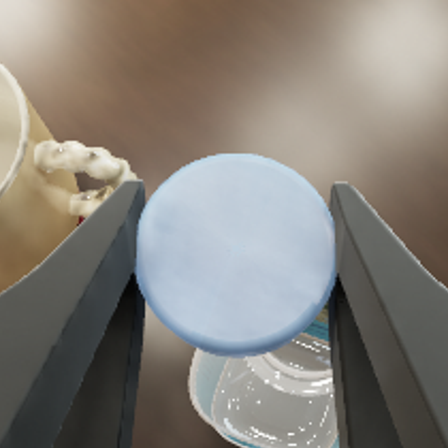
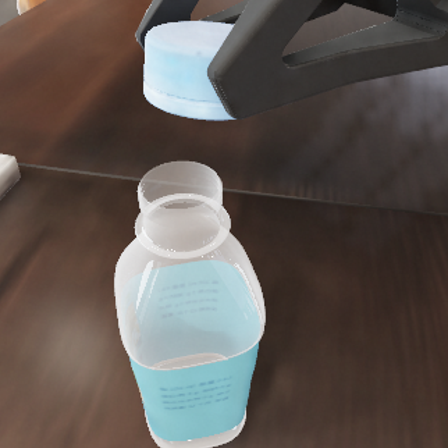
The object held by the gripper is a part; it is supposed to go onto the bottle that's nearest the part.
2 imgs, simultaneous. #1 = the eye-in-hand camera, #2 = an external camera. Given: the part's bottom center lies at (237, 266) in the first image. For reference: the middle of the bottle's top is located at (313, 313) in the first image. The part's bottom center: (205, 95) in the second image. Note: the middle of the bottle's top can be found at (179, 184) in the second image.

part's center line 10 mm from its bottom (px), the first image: (236, 255)
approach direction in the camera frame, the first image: [-0.05, 0.53, 0.84]
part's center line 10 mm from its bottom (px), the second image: (208, 56)
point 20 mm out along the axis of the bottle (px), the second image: (175, 129)
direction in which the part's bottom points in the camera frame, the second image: [-0.02, 0.87, 0.50]
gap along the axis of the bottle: 37 mm
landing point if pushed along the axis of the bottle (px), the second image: (209, 210)
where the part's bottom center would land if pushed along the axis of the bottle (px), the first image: (240, 315)
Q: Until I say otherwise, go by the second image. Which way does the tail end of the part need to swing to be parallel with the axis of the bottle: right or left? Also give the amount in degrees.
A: left, 7 degrees
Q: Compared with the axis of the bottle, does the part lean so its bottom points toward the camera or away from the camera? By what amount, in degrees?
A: toward, 4 degrees
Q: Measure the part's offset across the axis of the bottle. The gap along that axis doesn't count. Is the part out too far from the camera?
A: No
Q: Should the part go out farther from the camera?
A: Yes
